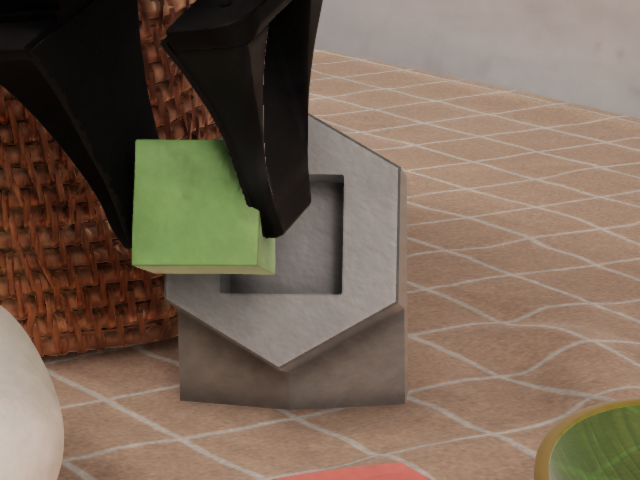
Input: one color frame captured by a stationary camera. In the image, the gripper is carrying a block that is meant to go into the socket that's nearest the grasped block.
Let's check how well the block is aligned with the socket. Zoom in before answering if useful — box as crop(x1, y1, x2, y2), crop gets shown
crop(130, 50, 480, 400)
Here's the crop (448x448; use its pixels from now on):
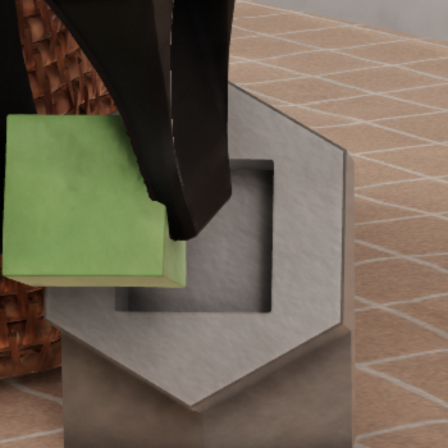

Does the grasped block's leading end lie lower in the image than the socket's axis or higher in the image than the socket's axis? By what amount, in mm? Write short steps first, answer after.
Leading end at (109, 210), socket at (194, 235)
Gap along the axis ≈ 40.0 mm
Pushed straight in, it lands at (136, 229)
Its miss has a component of 6.4 px up in the image
Scale that way ≈ 4.28 px/mm
Offset = 6.4 / 4.28 = 1.5 mm
Answer: 1.5 mm higher

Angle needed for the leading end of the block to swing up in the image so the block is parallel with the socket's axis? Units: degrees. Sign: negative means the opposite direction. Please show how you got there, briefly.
Leading end at (109, 210)
30 mm back along its center line: (87, 195)
If it were straight, that would be at (87, 195)
The difference has a component of 0.6 px down in the image
At about 4.74 px/mm, that's 0.6 / 4.74 = 0.1 mm
Its back end leans asin(0.1 / 30) = 0° that way
Answer: 0

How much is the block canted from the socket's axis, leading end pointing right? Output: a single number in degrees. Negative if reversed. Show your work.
Leading end at (109, 210)
30 mm back along its center line: (87, 195)
If it were straight, that would be at (87, 195)
The difference has a component of 0.5 px right
At about 4.71 px/mm, that's 0.5 / 4.71 = 0.1 mm
Its back end leans asin(0.1 / 30) = 0° that way
Answer: 0

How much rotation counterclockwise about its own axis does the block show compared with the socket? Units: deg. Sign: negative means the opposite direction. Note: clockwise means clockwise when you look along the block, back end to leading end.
0

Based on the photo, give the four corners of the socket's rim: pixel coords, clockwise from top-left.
(118, 157), (274, 158), (271, 313), (114, 311)

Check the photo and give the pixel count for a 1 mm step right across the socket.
4.3

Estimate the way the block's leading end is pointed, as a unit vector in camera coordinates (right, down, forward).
[0.11, 0.09, 0.99]
